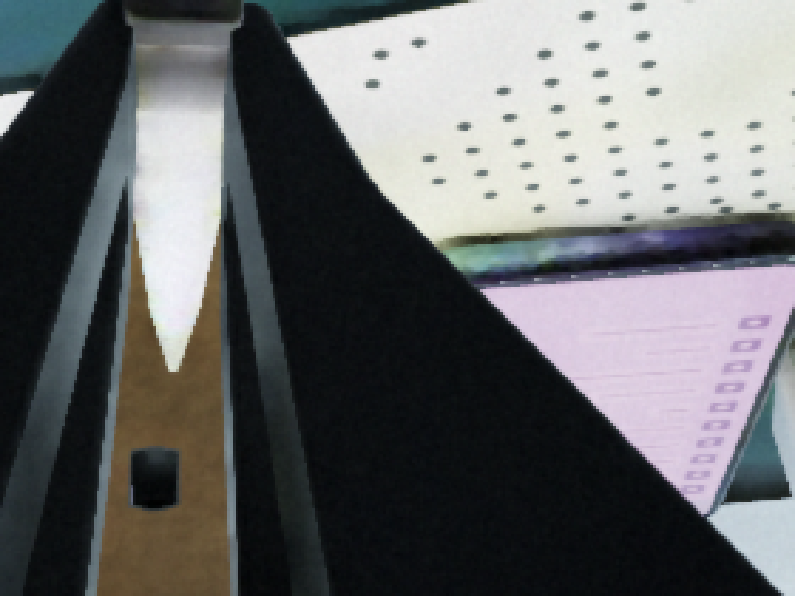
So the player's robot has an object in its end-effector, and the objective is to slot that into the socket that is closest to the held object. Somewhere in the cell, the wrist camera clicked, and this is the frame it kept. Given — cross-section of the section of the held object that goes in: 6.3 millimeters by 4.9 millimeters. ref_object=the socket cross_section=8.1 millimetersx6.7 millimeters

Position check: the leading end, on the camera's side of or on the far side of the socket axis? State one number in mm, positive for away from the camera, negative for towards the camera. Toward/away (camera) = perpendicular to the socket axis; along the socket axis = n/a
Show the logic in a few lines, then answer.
Leading end at [173, 348], socket at [154, 478]
Gap along the axis ≈ 12.2 mm
Pushed straight in, it lands at [172, 382]
Its miss has a component of 95.7 px away from the camera
Scale that way ≈ 7.0 px/mm
Offset = 95.7 / 7.0 = 13.7 mm
Answer: +13.7
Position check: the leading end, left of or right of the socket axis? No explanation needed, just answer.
Right
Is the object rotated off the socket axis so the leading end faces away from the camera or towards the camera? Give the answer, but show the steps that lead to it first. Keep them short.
If it were straight, the object would be seen about 24° from end-on
It's seen about 14° from end-on
Its tail end leans 24 - 14 = 10° towards the camera, so its leading end points away from the camera
Answer: Away
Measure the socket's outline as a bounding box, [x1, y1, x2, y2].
[130, 448, 177, 508]
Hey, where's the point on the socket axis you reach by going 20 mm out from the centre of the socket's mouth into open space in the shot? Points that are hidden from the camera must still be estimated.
[155, 424]
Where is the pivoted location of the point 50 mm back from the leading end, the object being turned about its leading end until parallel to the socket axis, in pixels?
[181, 166]
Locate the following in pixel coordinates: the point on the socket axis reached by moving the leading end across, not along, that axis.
[155, 446]
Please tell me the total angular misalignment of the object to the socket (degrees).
9°
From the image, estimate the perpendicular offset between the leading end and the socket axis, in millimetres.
13.8 mm
